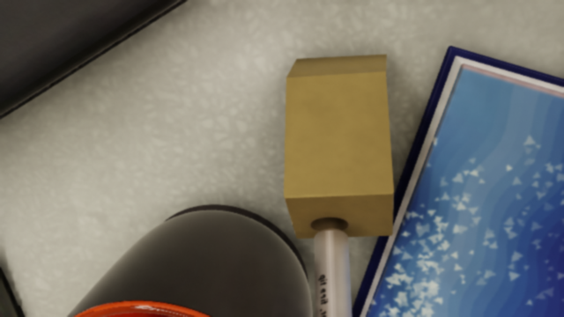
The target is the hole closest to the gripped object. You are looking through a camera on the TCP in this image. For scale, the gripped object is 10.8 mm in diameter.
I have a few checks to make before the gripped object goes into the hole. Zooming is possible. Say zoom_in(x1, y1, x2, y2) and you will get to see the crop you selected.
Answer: zoom_in(220, 167, 370, 317)
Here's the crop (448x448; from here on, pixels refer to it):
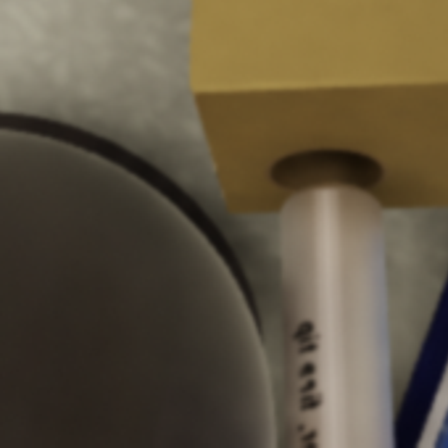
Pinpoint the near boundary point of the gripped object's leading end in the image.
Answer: (330, 178)
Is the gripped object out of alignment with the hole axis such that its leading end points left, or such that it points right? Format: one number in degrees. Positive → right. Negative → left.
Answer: -1
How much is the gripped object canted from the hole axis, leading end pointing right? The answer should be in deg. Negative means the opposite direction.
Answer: -1
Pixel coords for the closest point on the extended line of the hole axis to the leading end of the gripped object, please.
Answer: (327, 202)
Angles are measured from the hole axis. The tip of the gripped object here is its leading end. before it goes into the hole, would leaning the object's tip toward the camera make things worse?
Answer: no
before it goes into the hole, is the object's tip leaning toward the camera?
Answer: no
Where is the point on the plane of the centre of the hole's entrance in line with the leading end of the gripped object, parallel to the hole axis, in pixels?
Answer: (330, 173)
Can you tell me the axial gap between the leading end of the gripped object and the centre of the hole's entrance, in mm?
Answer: 3.4 mm
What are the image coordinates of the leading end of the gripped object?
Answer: (331, 203)
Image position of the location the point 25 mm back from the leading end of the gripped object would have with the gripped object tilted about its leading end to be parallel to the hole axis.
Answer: (334, 434)
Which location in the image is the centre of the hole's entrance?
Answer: (326, 172)
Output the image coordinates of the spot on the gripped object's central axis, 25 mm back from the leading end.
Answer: (339, 425)
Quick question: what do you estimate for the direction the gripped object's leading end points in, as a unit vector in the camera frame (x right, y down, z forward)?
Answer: [0.01, -0.82, 0.58]
